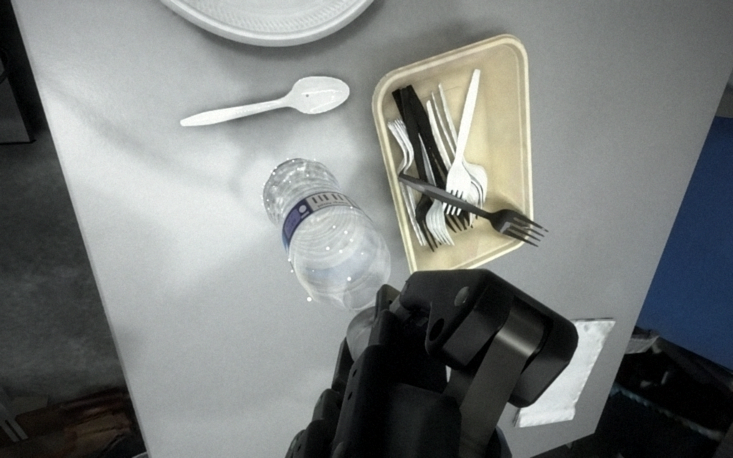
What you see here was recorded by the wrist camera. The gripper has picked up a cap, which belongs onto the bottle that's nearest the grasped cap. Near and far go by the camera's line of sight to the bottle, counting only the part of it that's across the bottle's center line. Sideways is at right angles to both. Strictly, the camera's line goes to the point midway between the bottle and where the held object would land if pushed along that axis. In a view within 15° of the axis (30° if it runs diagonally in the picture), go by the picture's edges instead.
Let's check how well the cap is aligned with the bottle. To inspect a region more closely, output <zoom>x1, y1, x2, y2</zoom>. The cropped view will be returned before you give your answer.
<zoom>330, 250, 450, 370</zoom>
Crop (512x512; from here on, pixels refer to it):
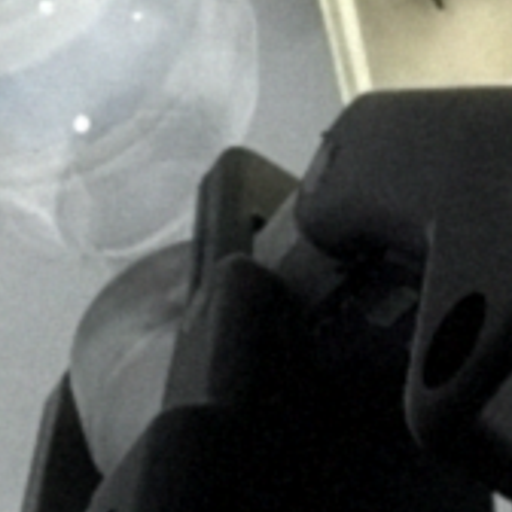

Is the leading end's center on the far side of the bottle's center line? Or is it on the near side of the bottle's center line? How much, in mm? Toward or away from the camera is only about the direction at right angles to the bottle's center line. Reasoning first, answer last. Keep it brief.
Leading end at (196, 341), bottle at (170, 229)
Gap along the axis ≈ 23.0 mm
Pushed straight on, it lands at (129, 227)
Its miss has a component of 23.9 px to the near side
Scale that way ≈ 6.2 px/mm
Offset = 23.9 / 6.2 = 3.9 mm
Answer: 3.9 mm to the near side

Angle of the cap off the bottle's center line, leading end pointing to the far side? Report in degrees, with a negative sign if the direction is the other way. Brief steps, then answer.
If it were straight, the cap would be seen about 44° from end-on
It's seen about 42° from end-on
Its tail end leans 44 - 42 = 2° to the near side, so its leading end points to the far side
Answer: 2

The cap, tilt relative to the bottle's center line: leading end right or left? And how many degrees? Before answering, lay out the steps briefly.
Leading end at (196, 341)
10 mm back along its center line: (220, 400)
If it were straight, that would be at (231, 398)
The difference has a component of 9.9 px left
At about 9.41 px/mm, that's 9.9 / 9.41 = 1.1 mm
Its tail end leans asin(1.1 / 10) = 6° that way, so its leading end points right
Answer: 6° right
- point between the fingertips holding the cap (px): (209, 313)
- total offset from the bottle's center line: 5.7 mm
